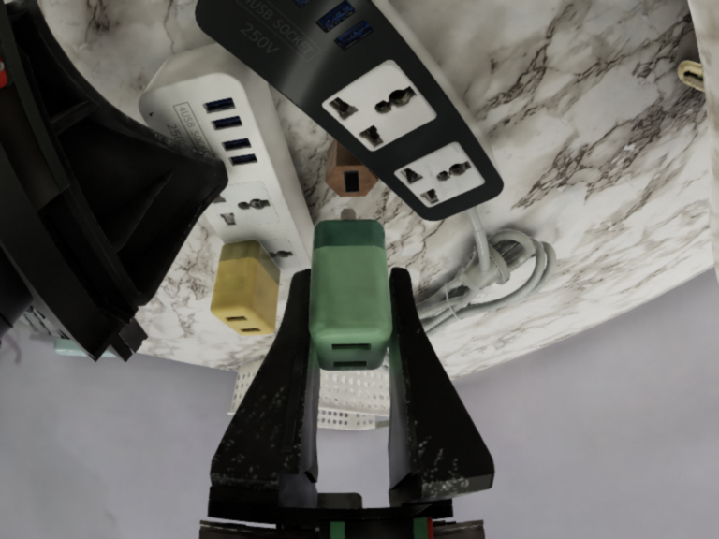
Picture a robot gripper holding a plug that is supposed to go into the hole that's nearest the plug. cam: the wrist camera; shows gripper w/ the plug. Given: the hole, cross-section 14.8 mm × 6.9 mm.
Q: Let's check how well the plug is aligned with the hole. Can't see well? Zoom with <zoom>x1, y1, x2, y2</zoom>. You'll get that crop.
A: <zoom>240, 140, 480, 380</zoom>
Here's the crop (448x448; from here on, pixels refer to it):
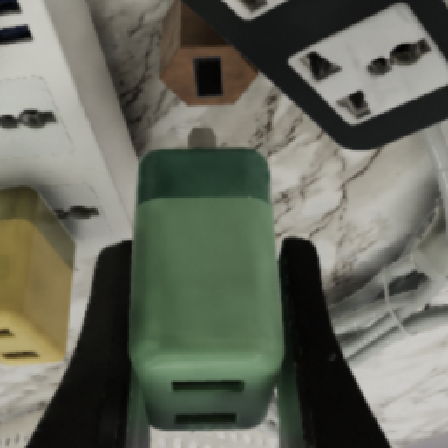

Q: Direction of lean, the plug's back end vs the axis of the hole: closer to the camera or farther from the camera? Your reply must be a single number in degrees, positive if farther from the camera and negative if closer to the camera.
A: -3
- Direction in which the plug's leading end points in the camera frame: [-0.03, -0.84, 0.54]

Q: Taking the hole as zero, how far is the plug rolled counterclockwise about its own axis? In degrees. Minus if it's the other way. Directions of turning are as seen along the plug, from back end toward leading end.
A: -4
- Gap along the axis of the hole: 29.7 mm
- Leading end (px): (201, 146)
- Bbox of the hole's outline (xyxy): [193, 57, 222, 96]
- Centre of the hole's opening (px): (208, 77)
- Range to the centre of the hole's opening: 18.8 cm

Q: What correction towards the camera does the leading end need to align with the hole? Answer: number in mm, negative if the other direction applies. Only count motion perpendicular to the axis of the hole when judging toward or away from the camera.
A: -8.1

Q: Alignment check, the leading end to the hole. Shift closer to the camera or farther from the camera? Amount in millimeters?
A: Farther, 8.1 mm
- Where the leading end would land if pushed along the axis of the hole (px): (202, 56)
